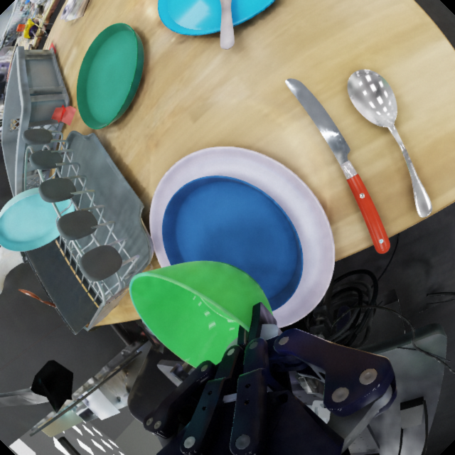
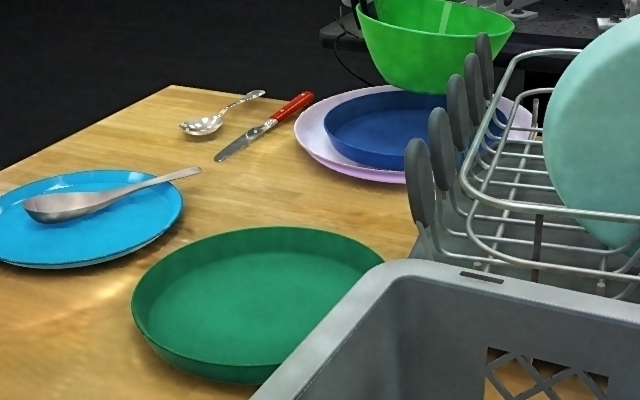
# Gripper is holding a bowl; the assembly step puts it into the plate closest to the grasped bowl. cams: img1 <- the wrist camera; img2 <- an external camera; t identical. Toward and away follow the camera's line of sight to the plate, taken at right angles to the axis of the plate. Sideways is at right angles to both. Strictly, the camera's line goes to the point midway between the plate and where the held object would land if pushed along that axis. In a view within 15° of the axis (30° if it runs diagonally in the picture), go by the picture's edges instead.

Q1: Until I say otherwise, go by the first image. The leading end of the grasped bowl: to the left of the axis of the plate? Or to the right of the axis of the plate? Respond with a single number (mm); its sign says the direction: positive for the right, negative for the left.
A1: 33.1
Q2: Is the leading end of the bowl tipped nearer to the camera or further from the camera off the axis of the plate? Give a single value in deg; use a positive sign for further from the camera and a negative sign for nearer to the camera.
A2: -7.3
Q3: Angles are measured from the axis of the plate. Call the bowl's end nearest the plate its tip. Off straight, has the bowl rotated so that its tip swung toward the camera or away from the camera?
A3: Toward the camera
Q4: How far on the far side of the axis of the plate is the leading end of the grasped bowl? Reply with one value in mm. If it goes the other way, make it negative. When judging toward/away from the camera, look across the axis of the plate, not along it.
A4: 9.8
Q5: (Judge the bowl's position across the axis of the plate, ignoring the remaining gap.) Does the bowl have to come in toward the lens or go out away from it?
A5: in
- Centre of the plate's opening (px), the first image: (222, 256)
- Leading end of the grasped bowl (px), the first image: (229, 293)
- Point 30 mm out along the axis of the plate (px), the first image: (209, 269)
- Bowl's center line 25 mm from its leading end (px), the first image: (218, 309)
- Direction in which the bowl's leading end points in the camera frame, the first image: [0.47, -0.46, 0.75]
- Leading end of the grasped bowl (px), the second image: (425, 81)
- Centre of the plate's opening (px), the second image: (415, 120)
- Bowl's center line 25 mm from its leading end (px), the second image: (428, 58)
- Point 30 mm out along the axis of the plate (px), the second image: (415, 92)
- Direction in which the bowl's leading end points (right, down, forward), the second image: [-0.09, 0.91, 0.41]
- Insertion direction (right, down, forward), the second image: [0.04, 0.90, 0.43]
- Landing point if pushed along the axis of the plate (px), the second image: (424, 109)
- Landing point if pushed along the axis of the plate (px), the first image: (240, 278)
